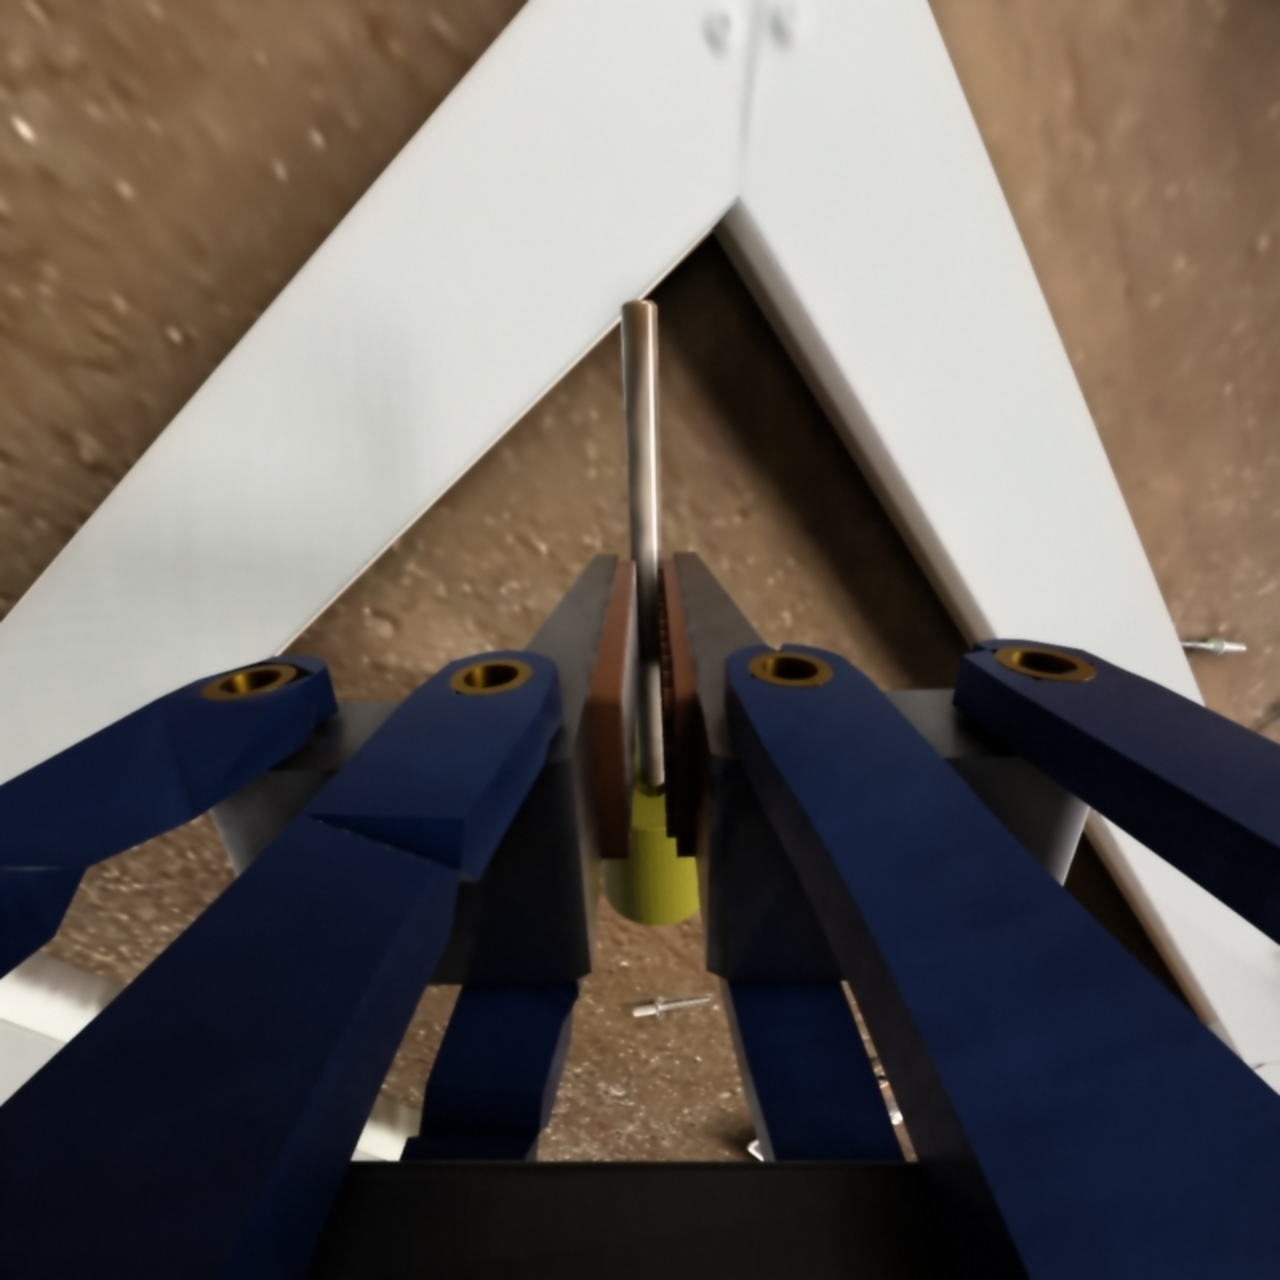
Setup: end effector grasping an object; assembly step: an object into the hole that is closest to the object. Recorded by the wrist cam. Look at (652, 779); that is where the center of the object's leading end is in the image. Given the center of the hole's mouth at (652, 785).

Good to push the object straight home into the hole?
No. Swing the object's back end 5 deg nearer to the camera, pivoting on its leading end. Then push it straight in.

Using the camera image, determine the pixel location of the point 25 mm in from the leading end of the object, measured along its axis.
(649, 672)

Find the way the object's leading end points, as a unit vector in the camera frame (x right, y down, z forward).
[0.03, 0.94, 0.33]

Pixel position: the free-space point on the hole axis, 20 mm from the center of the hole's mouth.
(649, 706)

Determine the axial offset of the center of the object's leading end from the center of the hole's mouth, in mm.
2

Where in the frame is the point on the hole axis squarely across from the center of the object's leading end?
(652, 779)

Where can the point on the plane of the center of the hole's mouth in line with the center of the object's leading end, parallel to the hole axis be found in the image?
(652, 786)
